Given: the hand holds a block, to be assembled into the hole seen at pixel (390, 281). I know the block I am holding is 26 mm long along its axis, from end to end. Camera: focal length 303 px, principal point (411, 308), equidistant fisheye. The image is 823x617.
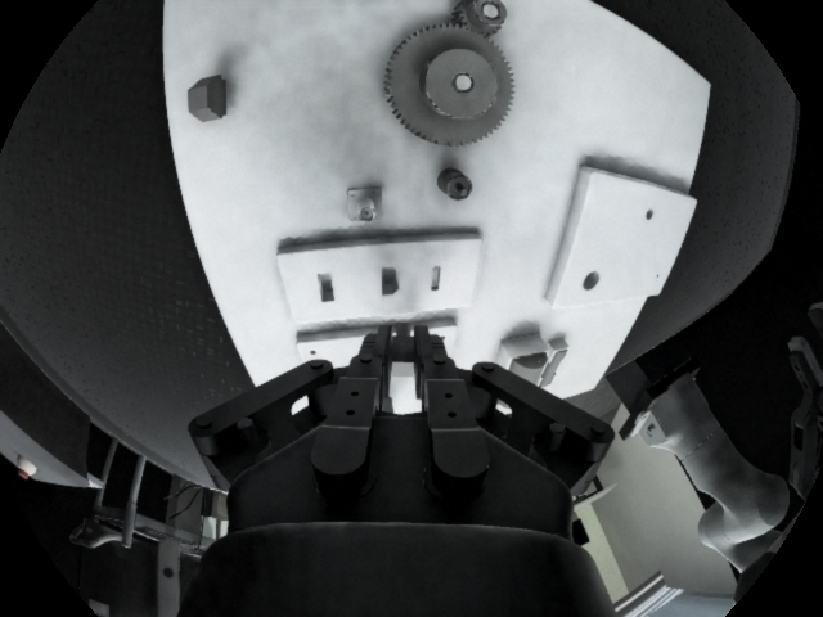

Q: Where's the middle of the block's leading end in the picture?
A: (403, 329)

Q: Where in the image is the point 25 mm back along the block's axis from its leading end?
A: (402, 368)

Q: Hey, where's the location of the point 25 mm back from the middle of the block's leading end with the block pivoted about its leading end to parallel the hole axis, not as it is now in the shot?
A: (412, 360)

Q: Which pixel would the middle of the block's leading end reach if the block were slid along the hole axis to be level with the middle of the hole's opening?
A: (399, 314)

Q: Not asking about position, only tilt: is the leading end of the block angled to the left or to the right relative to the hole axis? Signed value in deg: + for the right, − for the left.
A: 14

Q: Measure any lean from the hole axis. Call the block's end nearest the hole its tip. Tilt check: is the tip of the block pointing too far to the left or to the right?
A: right

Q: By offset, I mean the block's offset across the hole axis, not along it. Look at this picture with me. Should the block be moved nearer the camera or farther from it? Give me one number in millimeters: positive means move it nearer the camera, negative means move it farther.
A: +25.9 mm

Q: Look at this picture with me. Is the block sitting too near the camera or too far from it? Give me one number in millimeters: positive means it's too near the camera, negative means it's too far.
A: -25.9 mm

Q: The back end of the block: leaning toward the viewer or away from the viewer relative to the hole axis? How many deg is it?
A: away, 15°

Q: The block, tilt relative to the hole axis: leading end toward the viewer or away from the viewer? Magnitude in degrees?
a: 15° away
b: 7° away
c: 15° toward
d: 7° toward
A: c
